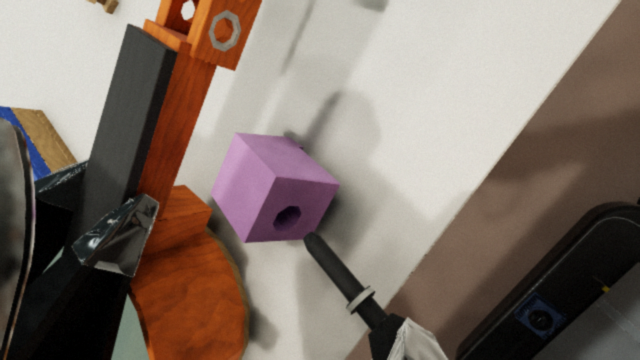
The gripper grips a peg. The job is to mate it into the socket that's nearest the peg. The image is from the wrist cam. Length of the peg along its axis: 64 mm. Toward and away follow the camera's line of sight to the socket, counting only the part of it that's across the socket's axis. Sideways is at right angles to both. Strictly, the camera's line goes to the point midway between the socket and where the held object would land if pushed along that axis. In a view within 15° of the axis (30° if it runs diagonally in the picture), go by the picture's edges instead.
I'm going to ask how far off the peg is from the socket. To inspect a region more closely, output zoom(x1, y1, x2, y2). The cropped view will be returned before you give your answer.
zoom(250, 200, 380, 330)
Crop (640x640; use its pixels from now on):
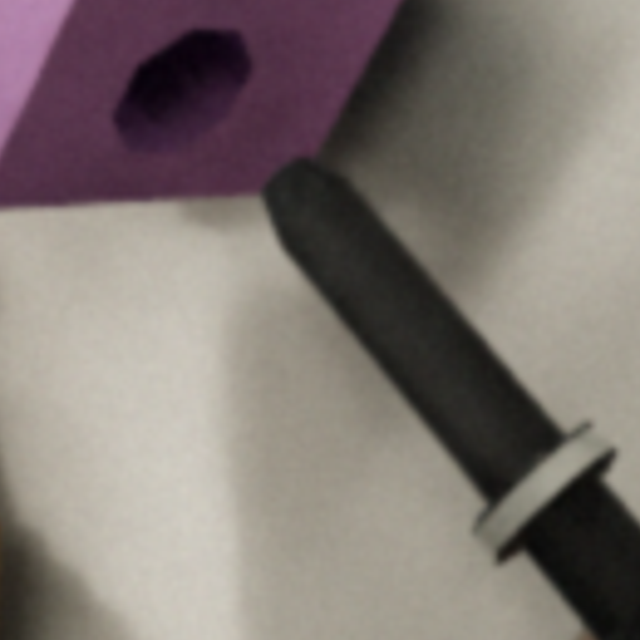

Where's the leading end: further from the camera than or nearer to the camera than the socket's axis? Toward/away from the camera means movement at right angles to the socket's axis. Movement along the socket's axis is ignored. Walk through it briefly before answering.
Leading end at (283, 176), socket at (184, 92)
Gap along the axis ≈ 11.3 mm
Pushed straight in, it lands at (207, 88)
Its miss has a component of 12.6 px further from the camera
Scale that way ≈ 7.22 px/mm
Offset = 12.6 / 7.22 = 1.7 mm
So: Further

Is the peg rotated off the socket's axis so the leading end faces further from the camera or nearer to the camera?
Nearer

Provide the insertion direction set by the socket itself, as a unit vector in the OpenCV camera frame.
[-0.58, -0.54, 0.61]

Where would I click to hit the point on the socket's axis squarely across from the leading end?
(260, 181)
